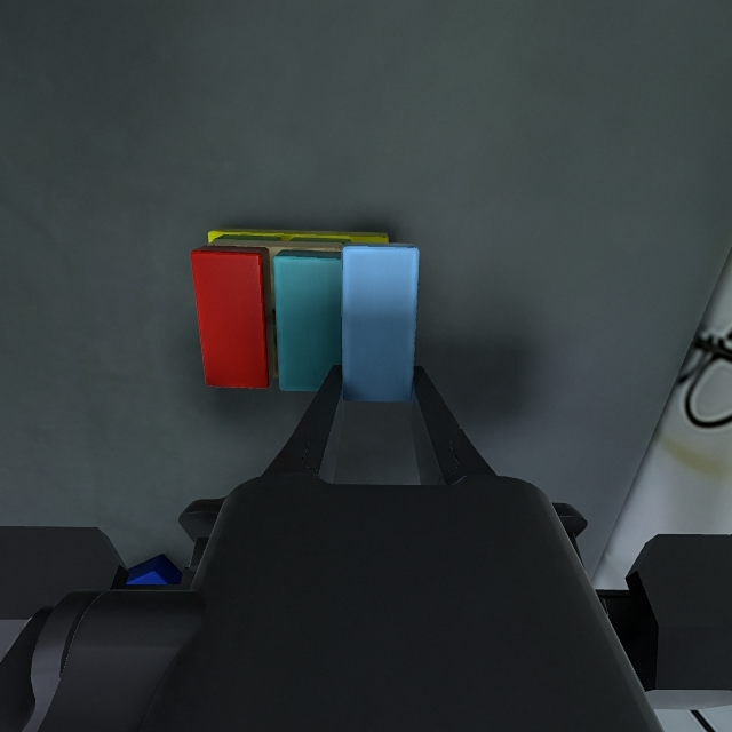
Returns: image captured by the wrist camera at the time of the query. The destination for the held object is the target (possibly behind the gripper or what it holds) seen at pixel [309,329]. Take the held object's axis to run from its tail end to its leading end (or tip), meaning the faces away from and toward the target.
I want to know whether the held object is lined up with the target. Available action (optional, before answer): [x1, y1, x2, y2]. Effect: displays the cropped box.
[190, 150, 580, 540]
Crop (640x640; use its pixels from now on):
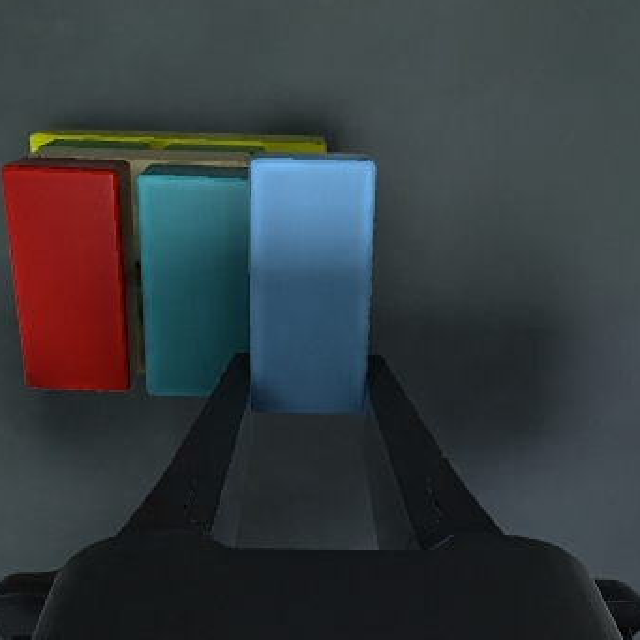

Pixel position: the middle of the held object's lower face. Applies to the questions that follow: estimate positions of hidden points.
(308, 277)

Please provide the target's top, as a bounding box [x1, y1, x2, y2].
[133, 173, 253, 400]

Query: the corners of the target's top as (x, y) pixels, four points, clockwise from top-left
(133, 173), (253, 177), (250, 400), (145, 397)

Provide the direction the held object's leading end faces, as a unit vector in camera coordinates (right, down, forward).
[0.00, -0.33, 0.94]

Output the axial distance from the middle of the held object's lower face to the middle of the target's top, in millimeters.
2.9

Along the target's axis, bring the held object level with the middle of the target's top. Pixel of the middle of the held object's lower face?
(308, 273)

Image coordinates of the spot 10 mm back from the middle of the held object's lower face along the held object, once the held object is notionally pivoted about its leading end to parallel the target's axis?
(309, 291)

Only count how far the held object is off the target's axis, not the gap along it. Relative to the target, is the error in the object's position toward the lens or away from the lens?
Toward the lens

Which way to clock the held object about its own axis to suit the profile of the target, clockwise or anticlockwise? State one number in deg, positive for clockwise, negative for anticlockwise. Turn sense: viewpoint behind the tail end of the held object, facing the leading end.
1

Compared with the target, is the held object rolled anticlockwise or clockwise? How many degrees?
1° anticlockwise

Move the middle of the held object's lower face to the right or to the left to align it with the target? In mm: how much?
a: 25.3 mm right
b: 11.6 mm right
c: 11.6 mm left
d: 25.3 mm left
d

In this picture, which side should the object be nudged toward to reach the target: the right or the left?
It should be nudged toward the left.

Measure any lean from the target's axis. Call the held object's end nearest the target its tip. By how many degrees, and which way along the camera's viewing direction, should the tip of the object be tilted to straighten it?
4° toward the camera

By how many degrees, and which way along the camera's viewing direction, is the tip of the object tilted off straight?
4° away from the camera

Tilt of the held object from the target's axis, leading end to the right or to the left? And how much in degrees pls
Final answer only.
1° right
